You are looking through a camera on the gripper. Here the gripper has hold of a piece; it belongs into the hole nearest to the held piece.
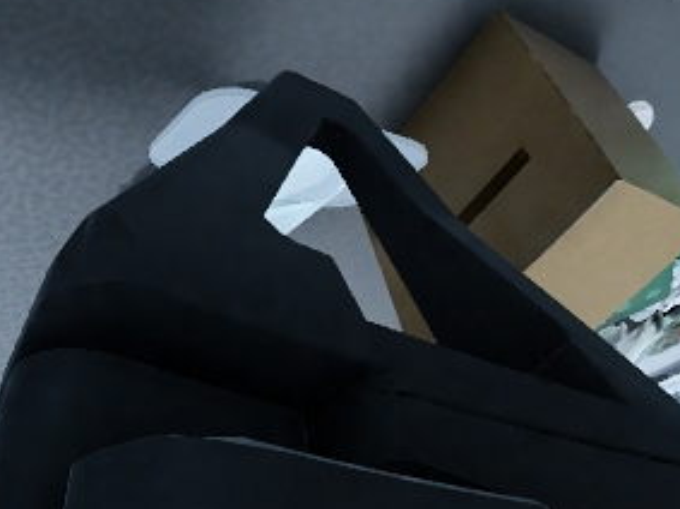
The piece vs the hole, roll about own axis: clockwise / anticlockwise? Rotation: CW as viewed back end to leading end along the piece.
Clockwise

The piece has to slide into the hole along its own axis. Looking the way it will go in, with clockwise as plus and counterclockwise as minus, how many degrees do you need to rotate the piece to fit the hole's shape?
-23°

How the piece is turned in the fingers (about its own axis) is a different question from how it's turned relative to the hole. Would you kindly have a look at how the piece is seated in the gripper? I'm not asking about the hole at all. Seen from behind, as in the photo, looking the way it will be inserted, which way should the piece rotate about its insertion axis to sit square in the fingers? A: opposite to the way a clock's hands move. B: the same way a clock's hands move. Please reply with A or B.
A

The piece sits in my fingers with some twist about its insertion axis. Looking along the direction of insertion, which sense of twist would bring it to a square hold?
Counterclockwise

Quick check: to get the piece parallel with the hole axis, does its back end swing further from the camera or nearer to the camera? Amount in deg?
0 deg

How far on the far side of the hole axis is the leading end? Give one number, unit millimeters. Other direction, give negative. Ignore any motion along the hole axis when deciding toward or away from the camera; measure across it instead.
7.8

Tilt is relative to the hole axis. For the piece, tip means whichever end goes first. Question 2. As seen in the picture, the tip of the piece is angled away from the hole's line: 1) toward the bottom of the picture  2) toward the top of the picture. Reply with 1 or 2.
2
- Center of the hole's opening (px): (474, 208)
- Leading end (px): (389, 183)
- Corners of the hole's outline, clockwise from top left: (522, 144), (531, 158), (428, 266), (422, 252)
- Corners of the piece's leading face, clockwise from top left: (351, 200), (432, 155), (432, 162), (352, 207)
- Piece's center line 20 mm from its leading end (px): (306, 160)
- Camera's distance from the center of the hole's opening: 14.9 cm
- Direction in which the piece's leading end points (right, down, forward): [0.88, 0.21, 0.43]
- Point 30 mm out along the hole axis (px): (359, 173)
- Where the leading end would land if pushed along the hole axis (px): (449, 201)
